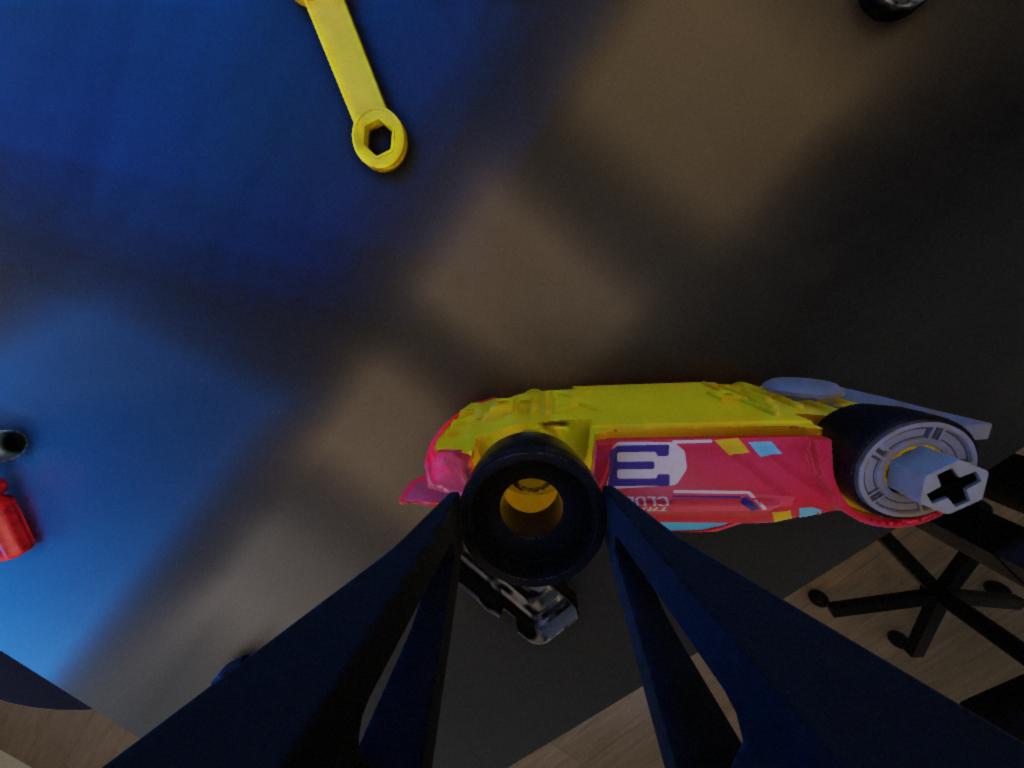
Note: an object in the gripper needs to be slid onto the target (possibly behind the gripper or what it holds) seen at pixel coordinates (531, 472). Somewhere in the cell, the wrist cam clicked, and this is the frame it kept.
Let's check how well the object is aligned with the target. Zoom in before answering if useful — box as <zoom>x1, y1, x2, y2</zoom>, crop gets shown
<zoom>450, 420, 610, 580</zoom>
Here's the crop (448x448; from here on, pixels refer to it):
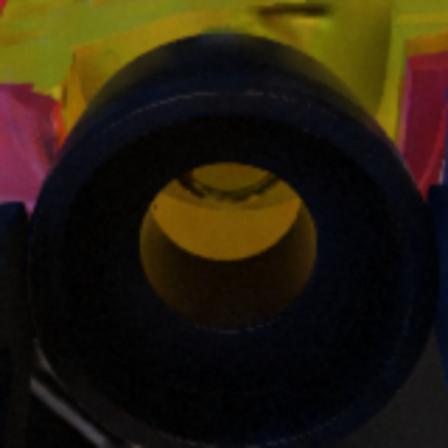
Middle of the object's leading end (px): (224, 186)
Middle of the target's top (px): (227, 146)
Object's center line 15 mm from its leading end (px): (227, 246)
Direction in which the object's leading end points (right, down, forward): [0.03, -0.15, 0.99]
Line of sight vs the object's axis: 27°
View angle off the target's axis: 29°
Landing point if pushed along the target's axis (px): (226, 147)

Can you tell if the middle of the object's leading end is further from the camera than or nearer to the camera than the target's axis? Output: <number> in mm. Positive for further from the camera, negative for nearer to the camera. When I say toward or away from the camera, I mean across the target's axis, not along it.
0.2

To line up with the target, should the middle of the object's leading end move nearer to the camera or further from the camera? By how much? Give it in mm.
0.2 mm nearer

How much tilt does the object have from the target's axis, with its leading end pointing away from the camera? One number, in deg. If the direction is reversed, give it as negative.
4

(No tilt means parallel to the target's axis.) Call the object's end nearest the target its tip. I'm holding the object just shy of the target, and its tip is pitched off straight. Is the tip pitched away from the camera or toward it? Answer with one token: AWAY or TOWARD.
AWAY
